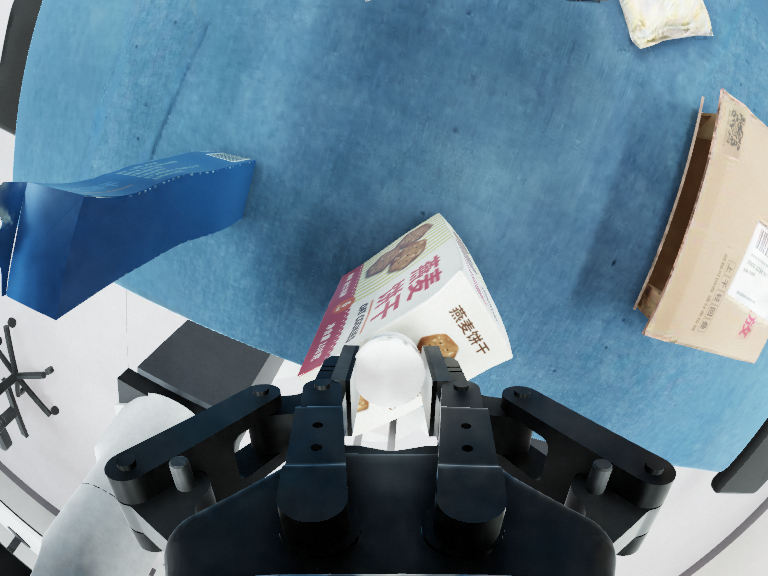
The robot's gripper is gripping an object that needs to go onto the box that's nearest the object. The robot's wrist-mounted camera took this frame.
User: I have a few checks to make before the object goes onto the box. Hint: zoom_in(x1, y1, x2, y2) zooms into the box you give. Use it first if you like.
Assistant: zoom_in(310, 190, 570, 450)
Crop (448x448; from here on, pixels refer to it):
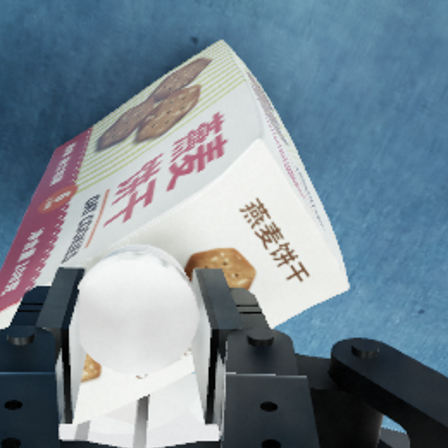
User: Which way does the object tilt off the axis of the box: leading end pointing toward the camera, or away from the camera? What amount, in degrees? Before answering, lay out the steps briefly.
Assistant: If it were straight, the object would be seen about 34° from end-on
It's seen about 14° from end-on
Its rear end leans 34 - 14 = 20° toward the camera, so its leading end points away from the camera
So: away, 20°
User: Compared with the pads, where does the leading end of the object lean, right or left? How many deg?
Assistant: right, 2°
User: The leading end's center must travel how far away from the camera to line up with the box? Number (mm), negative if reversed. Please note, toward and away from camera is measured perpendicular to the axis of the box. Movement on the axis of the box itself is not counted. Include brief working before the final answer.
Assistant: Leading end at x=139, y=293, box at x=119, y=336
Gap along the axis ≈ 8.5 mm
Pushed straight on, it lands at x=140, y=275
Its miss has a component of 62.4 px toward the camera
Scale that way ≈ 3.03 px/mm
Offset = 62.4 / 3.03 = 20.6 mm
So: 20.6
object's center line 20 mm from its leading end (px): x=135, y=315
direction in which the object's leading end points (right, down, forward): [0.06, -0.05, 1.00]
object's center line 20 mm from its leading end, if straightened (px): x=133, y=342
